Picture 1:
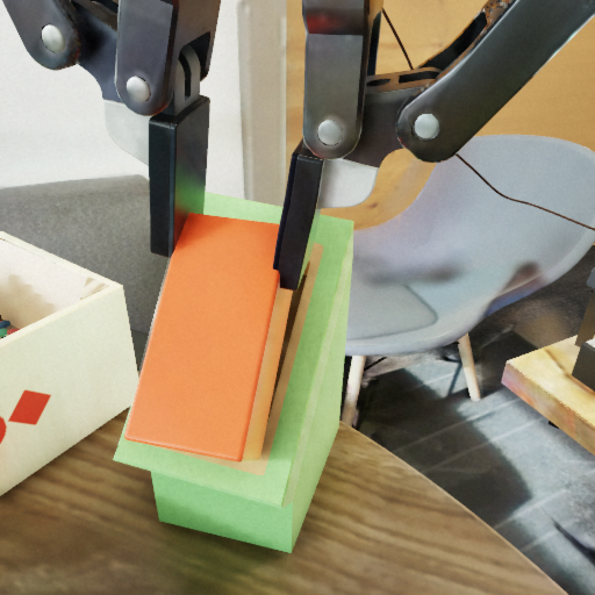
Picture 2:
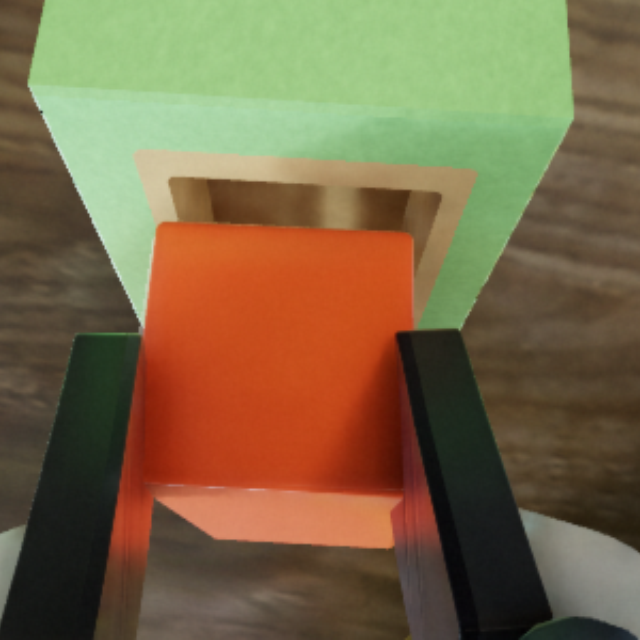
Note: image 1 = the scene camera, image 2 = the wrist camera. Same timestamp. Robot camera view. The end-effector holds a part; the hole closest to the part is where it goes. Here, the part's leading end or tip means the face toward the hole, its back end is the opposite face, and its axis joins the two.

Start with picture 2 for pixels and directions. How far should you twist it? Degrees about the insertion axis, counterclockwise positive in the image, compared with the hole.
-4.0

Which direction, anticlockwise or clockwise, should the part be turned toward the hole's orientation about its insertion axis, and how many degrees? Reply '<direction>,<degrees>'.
clockwise,4.0

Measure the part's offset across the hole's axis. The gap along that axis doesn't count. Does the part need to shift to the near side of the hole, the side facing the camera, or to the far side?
near

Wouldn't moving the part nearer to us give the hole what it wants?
Yes

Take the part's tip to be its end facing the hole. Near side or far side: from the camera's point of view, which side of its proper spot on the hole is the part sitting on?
Far side
